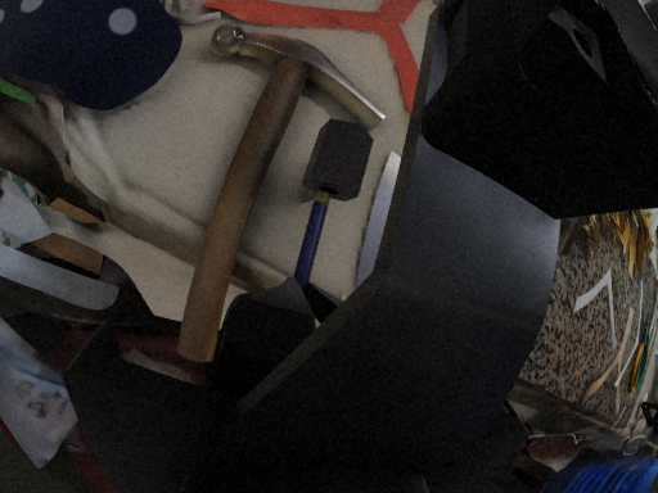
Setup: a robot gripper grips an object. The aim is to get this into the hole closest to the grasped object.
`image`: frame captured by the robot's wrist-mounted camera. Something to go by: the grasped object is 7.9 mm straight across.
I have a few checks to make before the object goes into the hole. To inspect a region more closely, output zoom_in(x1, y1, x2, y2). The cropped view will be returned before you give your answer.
zoom_in(250, 120, 380, 250)
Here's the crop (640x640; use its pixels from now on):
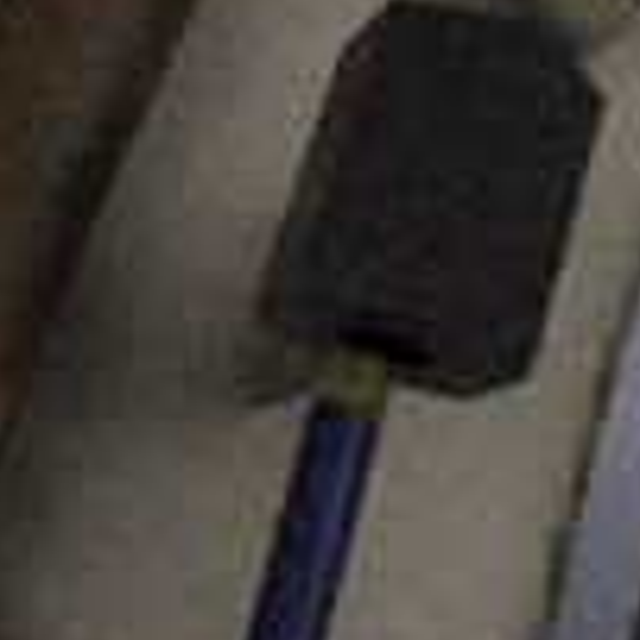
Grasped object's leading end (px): (360, 362)
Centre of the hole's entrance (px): (386, 348)
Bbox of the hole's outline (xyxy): [339, 328, 434, 367]
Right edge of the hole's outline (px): (434, 362)
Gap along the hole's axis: 2 mm
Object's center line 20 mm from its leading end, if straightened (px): (307, 536)
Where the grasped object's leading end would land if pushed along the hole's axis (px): (364, 349)
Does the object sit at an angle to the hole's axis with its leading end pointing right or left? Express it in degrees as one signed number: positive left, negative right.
2
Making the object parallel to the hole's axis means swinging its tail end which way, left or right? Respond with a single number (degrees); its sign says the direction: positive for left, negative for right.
2
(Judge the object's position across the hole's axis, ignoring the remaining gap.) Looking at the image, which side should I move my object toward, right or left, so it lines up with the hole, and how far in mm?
Right, 2 mm
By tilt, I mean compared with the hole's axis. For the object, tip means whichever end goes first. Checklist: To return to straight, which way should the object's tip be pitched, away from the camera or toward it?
The tip should be pitched 8° toward the camera.
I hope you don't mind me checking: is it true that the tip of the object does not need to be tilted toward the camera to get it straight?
No
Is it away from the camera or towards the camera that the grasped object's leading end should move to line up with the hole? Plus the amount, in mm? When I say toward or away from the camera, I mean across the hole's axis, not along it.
Can't tell exactly from this view: somewhere between 5 mm towards and 6 mm away. I'd look again from closer, or from another side.
